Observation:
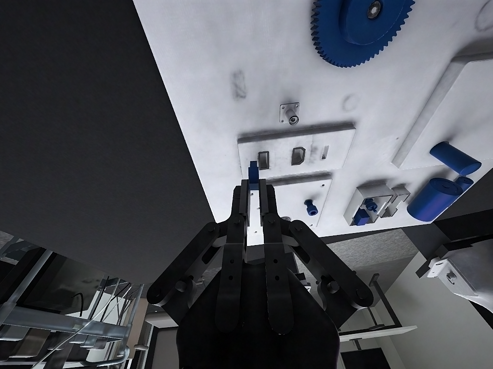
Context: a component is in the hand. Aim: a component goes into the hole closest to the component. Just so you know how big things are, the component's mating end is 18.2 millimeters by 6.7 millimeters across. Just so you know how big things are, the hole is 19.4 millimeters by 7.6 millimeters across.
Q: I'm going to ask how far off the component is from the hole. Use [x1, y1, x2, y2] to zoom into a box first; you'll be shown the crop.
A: [200, 120, 300, 220]
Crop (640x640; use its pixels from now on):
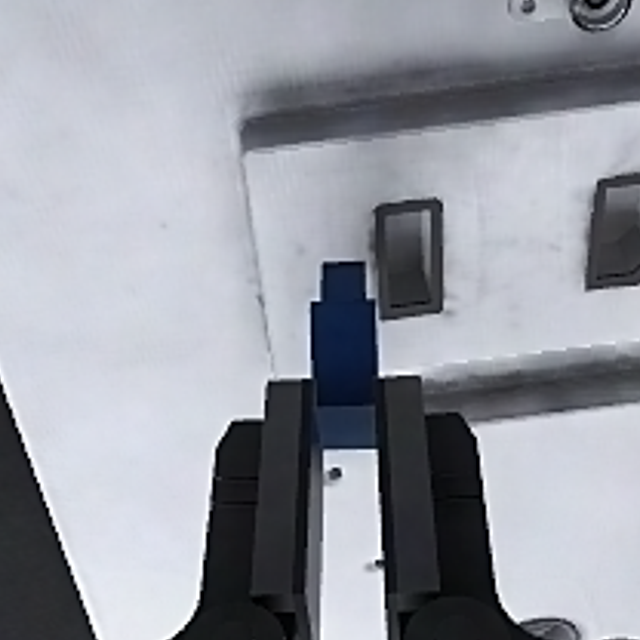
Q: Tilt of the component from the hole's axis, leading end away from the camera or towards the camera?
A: towards
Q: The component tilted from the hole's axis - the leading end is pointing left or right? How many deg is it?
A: 7.0° right
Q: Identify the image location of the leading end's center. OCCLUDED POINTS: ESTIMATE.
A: (346, 305)
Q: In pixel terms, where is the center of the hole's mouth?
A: (409, 260)
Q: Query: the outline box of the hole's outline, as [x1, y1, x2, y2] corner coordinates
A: [384, 209, 432, 309]
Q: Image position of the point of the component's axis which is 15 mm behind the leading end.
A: (346, 373)
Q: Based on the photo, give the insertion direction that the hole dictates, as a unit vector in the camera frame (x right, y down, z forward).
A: [-0.08, -0.69, 0.72]
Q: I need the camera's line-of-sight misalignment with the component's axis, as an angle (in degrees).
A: 43.0
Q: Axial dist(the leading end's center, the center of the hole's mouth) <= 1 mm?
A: no
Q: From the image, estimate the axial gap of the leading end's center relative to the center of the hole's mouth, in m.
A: 0.0107
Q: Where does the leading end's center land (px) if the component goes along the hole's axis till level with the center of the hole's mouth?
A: (339, 265)
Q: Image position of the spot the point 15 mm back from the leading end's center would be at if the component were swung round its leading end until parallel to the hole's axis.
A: (357, 367)
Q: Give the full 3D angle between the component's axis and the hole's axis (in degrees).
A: 7.7
